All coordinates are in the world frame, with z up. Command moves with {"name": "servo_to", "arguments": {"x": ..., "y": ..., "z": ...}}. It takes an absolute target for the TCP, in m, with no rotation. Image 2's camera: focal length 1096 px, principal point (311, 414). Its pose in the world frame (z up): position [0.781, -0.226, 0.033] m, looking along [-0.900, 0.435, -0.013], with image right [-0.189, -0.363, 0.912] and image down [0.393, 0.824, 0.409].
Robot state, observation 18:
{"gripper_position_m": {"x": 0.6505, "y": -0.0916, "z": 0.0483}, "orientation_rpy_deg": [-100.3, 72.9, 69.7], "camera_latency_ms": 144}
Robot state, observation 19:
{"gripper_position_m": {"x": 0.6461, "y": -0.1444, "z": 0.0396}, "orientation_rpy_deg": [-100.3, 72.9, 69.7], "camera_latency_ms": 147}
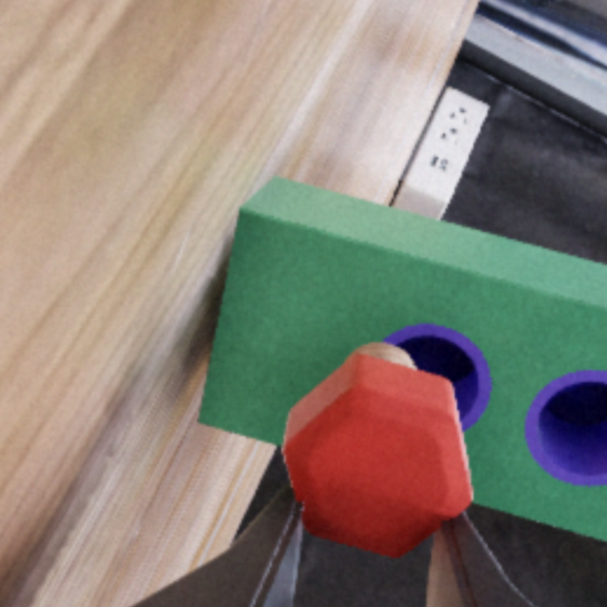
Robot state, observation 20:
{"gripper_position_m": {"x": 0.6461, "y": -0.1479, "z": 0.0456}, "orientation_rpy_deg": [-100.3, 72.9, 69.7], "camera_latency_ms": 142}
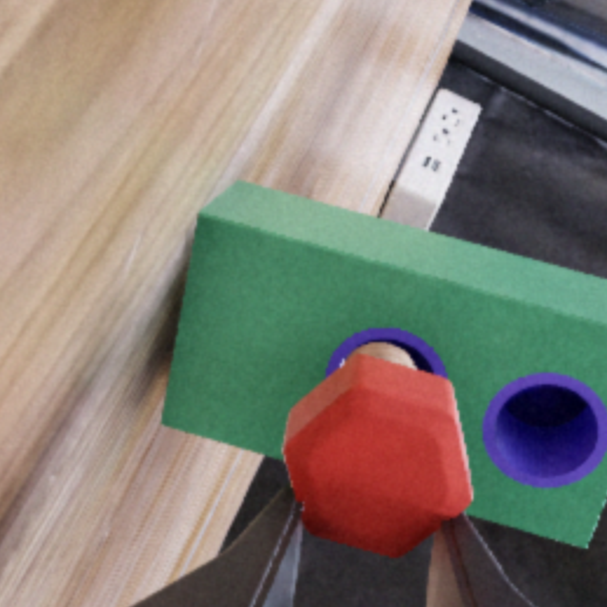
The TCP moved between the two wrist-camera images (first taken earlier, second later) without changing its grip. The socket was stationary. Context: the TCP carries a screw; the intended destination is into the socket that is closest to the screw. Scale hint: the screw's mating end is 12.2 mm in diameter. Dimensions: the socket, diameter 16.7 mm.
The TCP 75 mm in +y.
{"name": "servo_to", "arguments": {"x": 0.6461, "y": -0.0729, "z": 0.0456}}
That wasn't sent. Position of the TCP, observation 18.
{"x": 0.6505, "y": -0.0916, "z": 0.0483}
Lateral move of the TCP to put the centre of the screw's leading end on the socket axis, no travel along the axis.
{"name": "servo_to", "arguments": {"x": 0.6461, "y": -0.1438, "z": 0.0477}}
